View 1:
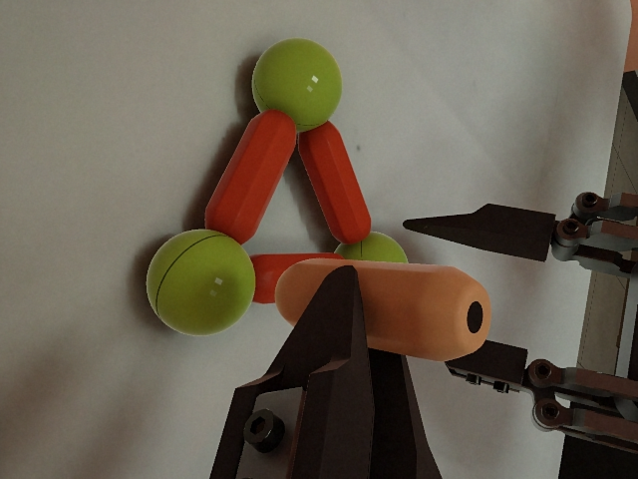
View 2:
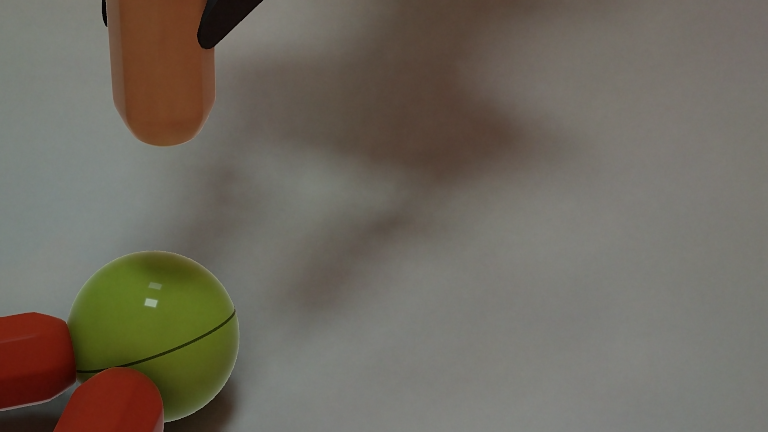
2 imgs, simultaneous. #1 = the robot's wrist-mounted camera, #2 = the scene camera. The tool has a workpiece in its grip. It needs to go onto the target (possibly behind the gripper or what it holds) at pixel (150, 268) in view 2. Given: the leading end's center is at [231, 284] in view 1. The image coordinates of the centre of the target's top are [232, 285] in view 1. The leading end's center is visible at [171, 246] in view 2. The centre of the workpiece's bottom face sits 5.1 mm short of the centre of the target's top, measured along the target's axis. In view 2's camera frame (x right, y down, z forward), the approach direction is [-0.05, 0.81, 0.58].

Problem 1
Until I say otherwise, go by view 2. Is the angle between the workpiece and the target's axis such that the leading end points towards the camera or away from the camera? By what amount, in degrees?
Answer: towards, 1°
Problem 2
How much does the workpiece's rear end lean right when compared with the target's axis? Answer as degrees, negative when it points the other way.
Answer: -1
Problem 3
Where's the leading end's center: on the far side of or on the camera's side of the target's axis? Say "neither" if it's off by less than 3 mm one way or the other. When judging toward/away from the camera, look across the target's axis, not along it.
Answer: neither
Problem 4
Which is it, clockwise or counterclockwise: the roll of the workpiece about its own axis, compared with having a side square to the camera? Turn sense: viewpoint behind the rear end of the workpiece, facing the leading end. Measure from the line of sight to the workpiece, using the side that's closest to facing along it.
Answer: counterclockwise
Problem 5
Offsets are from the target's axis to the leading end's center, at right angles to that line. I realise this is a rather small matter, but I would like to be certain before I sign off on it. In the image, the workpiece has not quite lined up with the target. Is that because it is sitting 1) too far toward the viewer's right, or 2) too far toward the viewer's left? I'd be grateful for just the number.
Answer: 1
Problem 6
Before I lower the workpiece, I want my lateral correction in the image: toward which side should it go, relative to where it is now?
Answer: The left.
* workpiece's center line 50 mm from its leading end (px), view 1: [363, 302]
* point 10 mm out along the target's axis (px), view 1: [252, 287]
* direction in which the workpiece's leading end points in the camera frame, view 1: [-0.71, -0.02, 0.71]
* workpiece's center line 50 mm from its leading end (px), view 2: [161, 17]
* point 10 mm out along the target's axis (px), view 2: [149, 226]
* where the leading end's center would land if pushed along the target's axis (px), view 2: [172, 266]
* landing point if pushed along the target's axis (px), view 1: [221, 284]
